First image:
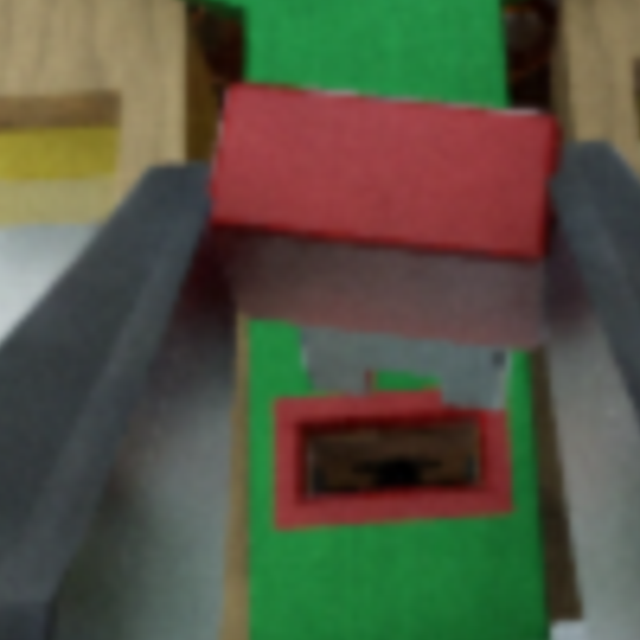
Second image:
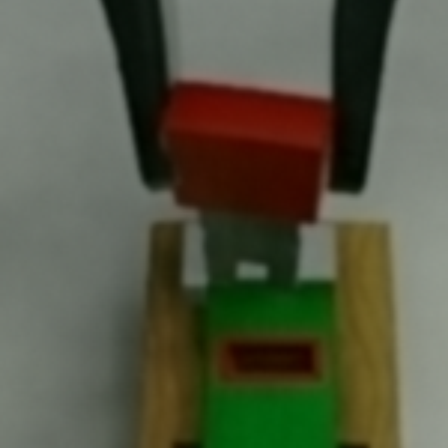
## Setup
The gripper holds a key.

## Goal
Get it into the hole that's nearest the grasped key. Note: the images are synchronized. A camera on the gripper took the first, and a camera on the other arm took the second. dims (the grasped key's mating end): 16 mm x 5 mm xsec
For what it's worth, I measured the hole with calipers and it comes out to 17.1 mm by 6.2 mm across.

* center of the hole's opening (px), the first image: (391, 455)
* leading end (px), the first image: (412, 381)
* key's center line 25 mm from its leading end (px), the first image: (401, 293)
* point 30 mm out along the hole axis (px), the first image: (380, 389)
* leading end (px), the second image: (253, 284)
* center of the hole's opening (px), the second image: (270, 359)
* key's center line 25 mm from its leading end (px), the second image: (251, 213)
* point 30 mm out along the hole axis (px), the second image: (269, 290)
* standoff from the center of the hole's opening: 3.23 cm
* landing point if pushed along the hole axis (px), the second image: (256, 358)
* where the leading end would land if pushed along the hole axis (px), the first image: (421, 453)

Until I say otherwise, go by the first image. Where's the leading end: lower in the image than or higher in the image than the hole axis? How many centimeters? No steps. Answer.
0.02 cm higher

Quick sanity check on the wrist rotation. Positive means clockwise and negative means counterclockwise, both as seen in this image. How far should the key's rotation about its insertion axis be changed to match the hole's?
-10°

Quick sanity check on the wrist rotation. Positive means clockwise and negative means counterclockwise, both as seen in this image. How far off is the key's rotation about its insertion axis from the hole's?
10°

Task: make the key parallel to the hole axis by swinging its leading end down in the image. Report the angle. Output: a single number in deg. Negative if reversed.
-3

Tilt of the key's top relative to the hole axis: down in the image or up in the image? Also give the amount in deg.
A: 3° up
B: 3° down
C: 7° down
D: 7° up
A

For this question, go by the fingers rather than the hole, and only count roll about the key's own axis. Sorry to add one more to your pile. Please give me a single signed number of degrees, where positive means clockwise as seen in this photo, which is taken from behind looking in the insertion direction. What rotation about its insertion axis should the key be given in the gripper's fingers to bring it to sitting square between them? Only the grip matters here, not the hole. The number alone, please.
-10

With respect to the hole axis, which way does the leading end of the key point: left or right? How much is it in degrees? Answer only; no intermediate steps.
1° right

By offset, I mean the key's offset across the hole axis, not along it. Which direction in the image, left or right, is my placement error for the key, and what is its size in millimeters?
Right, 2.8 mm

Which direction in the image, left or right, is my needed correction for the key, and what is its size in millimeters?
Left, 2.8 mm

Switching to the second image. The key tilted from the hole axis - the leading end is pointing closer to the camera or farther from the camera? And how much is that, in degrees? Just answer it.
3° farther
